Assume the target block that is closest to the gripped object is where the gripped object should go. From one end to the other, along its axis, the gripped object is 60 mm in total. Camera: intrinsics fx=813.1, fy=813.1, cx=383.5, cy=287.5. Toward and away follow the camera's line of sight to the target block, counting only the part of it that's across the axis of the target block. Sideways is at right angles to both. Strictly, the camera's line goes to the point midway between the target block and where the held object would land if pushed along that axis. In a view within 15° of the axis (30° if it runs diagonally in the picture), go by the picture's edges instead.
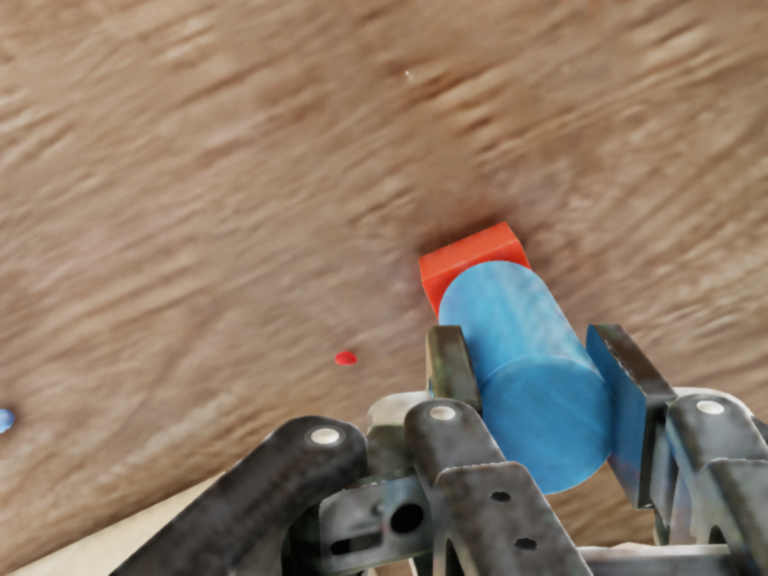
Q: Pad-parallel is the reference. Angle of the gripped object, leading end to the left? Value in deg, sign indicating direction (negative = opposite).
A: -1

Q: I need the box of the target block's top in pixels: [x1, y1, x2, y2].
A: [420, 240, 596, 465]

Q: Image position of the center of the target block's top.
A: (510, 357)

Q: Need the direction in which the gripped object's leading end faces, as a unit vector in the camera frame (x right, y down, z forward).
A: [-0.01, -0.33, 0.94]

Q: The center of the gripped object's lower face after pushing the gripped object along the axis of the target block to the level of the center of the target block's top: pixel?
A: (492, 307)

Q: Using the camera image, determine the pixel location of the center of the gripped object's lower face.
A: (495, 314)

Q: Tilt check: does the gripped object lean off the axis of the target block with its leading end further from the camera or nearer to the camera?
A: Nearer

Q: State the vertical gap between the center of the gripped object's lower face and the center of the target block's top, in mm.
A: 6

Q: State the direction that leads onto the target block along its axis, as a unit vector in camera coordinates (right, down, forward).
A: [0.01, -0.27, 0.96]

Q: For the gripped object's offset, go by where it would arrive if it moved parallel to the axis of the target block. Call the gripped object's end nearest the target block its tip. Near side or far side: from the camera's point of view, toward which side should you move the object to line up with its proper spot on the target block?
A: Far side
